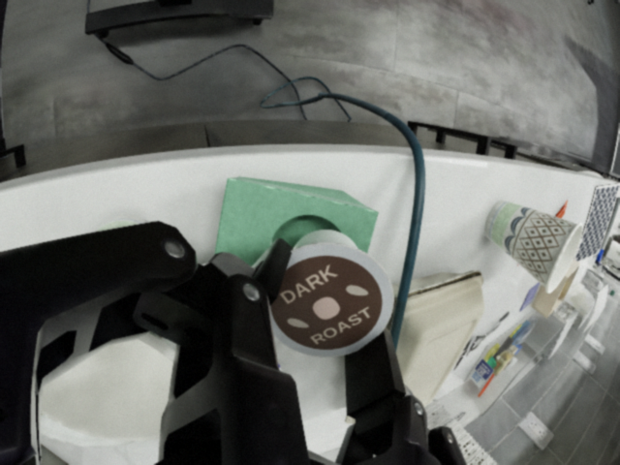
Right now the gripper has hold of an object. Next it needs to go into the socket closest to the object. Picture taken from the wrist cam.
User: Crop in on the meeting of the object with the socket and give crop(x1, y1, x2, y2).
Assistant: crop(220, 170, 390, 340)
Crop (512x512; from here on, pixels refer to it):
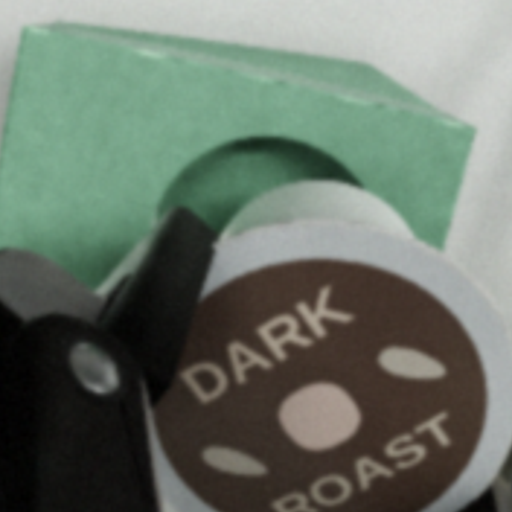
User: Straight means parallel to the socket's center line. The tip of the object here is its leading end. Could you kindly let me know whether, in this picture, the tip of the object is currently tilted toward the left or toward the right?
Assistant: The tip is tilted toward the right.
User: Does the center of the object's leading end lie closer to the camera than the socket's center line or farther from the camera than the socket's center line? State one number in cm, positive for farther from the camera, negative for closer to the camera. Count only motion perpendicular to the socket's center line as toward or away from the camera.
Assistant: 0.45
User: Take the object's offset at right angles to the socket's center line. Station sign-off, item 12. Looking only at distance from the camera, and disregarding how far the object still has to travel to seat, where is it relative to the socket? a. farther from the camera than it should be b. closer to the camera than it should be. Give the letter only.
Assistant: a
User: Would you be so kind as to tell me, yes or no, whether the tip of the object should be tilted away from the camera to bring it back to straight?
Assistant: Yes
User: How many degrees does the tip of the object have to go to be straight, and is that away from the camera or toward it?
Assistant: 3°, away from the camera
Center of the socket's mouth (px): (265, 250)
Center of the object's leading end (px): (317, 281)
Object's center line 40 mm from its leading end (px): (318, 398)
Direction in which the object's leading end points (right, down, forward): [0.05, -0.28, 0.96]
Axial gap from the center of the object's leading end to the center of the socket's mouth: 0.99 cm
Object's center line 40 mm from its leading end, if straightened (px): (346, 377)
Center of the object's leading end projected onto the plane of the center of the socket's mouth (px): (312, 264)
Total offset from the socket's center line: 0.91 cm
